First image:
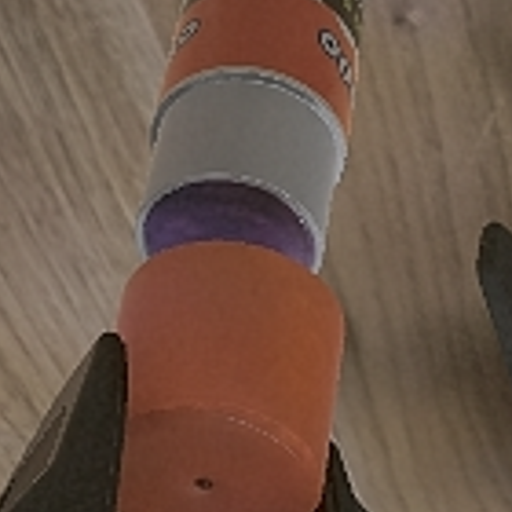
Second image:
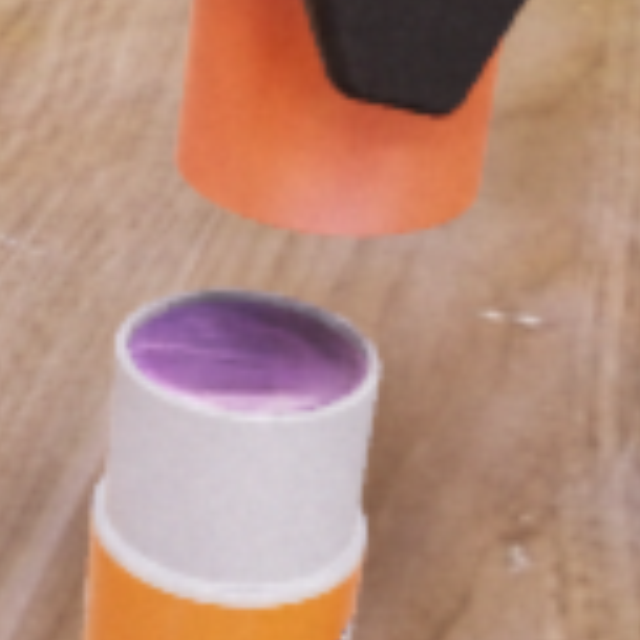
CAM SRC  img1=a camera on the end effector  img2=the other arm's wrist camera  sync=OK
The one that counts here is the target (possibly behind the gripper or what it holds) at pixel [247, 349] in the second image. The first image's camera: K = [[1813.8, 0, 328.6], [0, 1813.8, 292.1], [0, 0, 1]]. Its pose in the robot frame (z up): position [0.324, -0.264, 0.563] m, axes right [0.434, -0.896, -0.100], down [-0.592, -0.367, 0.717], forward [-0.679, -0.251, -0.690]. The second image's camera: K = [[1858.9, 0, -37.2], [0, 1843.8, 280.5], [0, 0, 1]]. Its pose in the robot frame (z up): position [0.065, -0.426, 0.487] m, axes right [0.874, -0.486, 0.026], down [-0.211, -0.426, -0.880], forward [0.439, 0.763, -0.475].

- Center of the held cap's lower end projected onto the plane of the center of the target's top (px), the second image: (303, 337)
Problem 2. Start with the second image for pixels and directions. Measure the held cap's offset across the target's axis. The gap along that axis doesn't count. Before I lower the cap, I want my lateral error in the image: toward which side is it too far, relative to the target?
The right.
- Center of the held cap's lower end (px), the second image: (325, 168)
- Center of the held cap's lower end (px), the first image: (232, 319)
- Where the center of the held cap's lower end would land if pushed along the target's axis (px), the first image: (251, 217)
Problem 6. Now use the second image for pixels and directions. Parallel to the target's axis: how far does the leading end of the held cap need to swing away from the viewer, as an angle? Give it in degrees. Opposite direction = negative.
-1
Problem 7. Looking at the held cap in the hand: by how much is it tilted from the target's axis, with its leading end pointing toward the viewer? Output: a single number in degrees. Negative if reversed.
-1
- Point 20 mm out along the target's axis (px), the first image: (205, 360)
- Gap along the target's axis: 0.0178 m
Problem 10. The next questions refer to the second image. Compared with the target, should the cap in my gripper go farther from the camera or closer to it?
It should go closer to the camera.
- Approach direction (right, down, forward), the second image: [-0.03, 0.88, 0.47]
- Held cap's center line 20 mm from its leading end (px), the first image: (209, 450)
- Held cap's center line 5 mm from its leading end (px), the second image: (332, 118)
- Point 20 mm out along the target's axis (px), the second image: (269, 155)
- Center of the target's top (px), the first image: (228, 245)
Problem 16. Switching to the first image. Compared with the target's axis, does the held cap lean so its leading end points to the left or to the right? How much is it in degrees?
Left, 1°
